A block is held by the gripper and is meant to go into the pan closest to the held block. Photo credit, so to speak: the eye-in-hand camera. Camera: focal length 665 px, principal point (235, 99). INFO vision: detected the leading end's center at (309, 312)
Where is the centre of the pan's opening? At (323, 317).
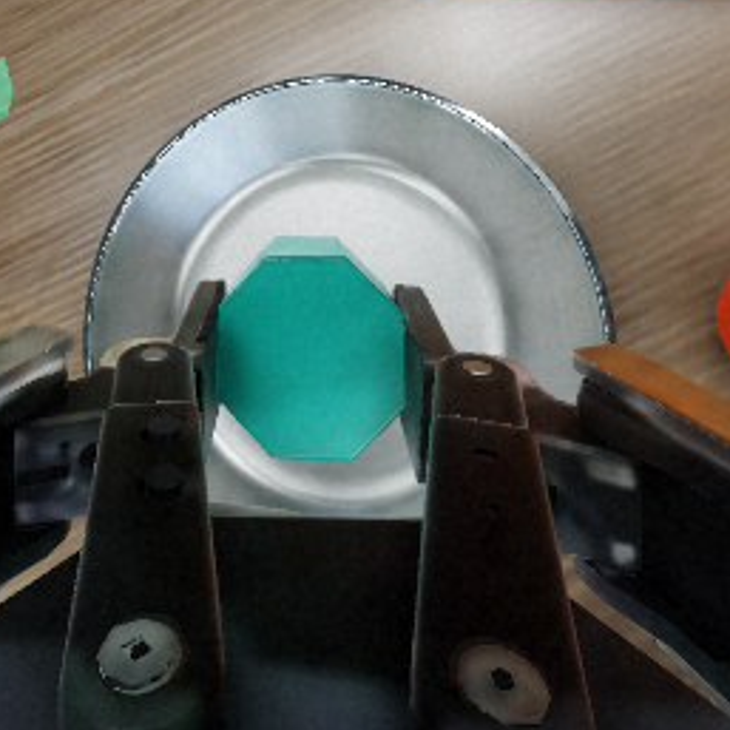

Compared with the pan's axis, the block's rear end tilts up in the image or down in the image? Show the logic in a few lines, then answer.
Leading end at (309, 312)
30 mm back along its center line: (309, 343)
If it were straight, that would be at (286, 306)
The difference has a component of 37.1 px down in the image
At about 5.12 px/mm, that's 37.1 / 5.12 = 7.2 mm
Its rear end leans asin(7.2 / 30) = 14° that way, so its leading end points up in the image
=> Down

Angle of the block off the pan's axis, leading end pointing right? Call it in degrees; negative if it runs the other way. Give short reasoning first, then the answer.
Leading end at (309, 312)
30 mm back along its center line: (309, 343)
If it were straight, that would be at (286, 306)
The difference has a component of 21.0 px right
At about 4.8 px/mm, that's 21.0 / 4.8 = 4.4 mm
Its rear end leans asin(4.4 / 30) = 8° that way, so its leading end points left
=> -8
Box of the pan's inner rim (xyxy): [92, 82, 603, 622]
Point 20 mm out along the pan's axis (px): (311, 314)
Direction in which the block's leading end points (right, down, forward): [0.10, 0.10, 0.99]
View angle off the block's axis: 12 degrees

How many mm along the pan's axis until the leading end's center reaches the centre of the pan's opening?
Can't tell exactly from nearly end-on: roughly 0 to 16 mm. A look from the side would settle it.
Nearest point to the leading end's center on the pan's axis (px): (318, 316)
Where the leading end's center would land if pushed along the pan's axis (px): (314, 313)
